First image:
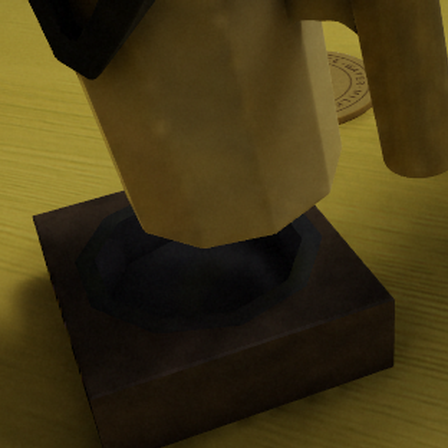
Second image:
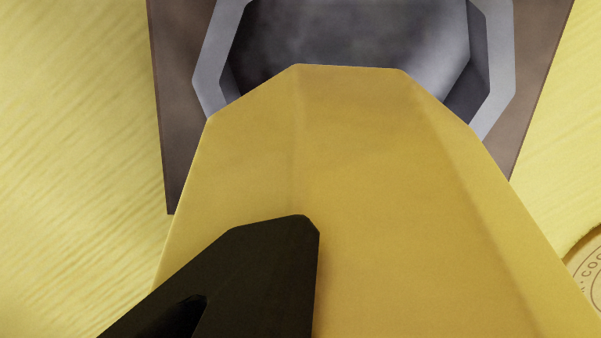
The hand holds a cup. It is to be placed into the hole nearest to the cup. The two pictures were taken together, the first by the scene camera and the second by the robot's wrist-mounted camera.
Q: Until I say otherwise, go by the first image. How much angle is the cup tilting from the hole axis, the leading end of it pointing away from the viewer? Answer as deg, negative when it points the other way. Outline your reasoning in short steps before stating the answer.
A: Leading end at (233, 175)
50 mm back along its center line: (200, 58)
If it were straight, that would be at (219, 49)
The difference has a component of 4.4 px toward the viewer
At about 1.24 px/mm, that's 4.4 / 1.24 = 3.5 mm
Its rear end leans asin(3.5 / 50) = 4° that way, so its leading end points away from the viewer
=> +4

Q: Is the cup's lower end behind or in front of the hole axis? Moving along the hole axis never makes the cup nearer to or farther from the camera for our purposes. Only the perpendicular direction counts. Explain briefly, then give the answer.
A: The first image: leading end at (233, 175), hole at (197, 249)
The second image: leading end at (333, 201), hole at (356, 87)
Let g be the gap along the axis, d the offset away from the first image's camera, and s the offset to the right in the first image
s ≈ 17.4 mm
In the first image it looks 24.9 mm out along the axis: 0.8 g + 0.6 d - 0.02 s = 24.9
In the second image it looks -13.1 mm across the axis (right is positive): 0.84 d - 0.55 s = -13.1
Solving: g = 34.7 mm, d = -4.2 mm
=> In front

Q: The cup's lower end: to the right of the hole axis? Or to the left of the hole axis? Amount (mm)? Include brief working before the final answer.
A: Leading end at (233, 175), hole at (197, 249)
Gap along the axis ≈ 34.6 mm
Pushed straight in, it lands at (242, 249)
Its miss has a component of 44.1 px to the right
Scale that way ≈ 2.53 px/mm
Offset = 44.1 / 2.53 = 17.4 mm
=> 17.4 mm right

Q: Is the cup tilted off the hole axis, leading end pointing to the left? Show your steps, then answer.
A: Leading end at (233, 175)
50 mm back along its center line: (200, 58)
If it were straight, that would be at (219, 49)
The difference has a component of 20.1 px to the left
At about 2.99 px/mm, that's 20.1 / 2.99 = 6.7 mm
Its rear end leans asin(6.7 / 50) = 8° that way, so its leading end points to the right
=> No
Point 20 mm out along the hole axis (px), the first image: (191, 207)
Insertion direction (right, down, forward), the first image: [0.11, 0.81, 0.58]
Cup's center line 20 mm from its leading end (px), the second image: (338, 245)
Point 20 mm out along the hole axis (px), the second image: (365, 123)
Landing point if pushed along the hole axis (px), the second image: (324, 129)
